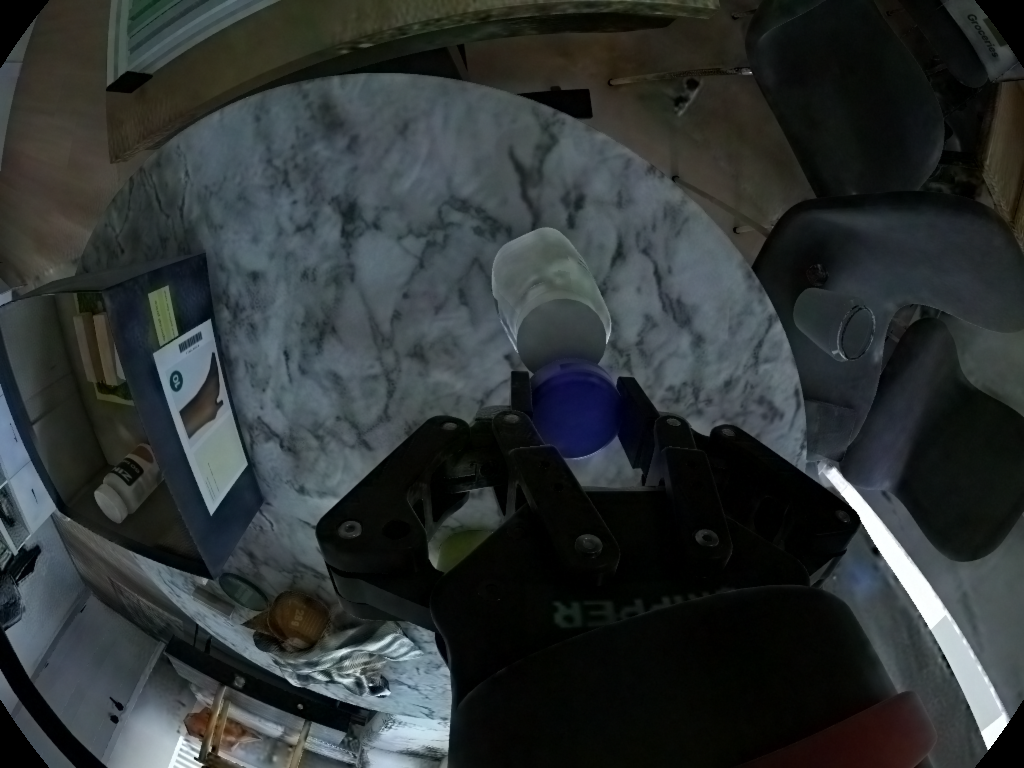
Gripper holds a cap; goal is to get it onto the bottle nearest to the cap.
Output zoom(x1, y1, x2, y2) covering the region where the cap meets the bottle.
zoom(440, 240, 700, 500)
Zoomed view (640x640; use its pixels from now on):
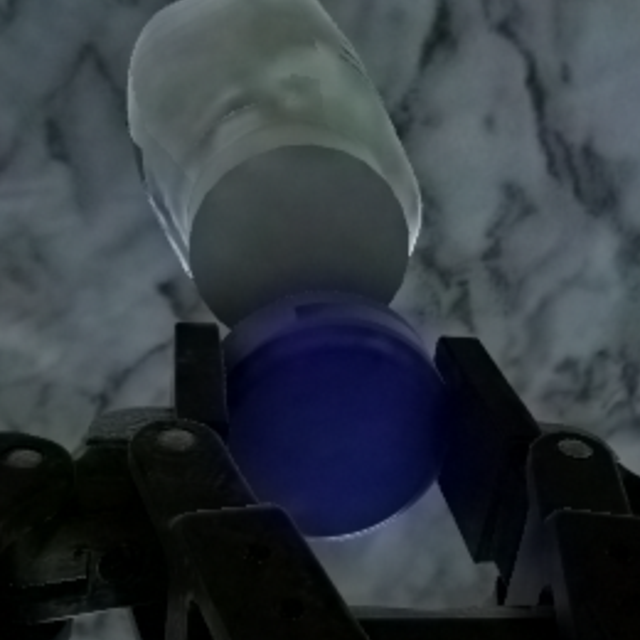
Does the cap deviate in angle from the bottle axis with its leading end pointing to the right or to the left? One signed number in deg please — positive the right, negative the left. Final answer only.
-1
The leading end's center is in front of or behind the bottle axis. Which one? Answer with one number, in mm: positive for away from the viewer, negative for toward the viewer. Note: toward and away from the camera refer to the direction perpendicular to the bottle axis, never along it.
+25.1
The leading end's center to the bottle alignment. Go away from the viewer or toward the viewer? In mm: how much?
toward, 25.1 mm
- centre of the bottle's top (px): (300, 251)
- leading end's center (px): (318, 395)
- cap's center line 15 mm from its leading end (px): (330, 440)
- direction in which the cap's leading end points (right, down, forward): [0.00, -0.44, 0.90]
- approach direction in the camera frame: [0.01, -0.44, 0.90]
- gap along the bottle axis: 2.8 mm
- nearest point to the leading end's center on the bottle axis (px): (302, 257)
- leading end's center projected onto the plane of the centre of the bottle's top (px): (316, 387)
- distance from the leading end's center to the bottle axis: 25.3 mm
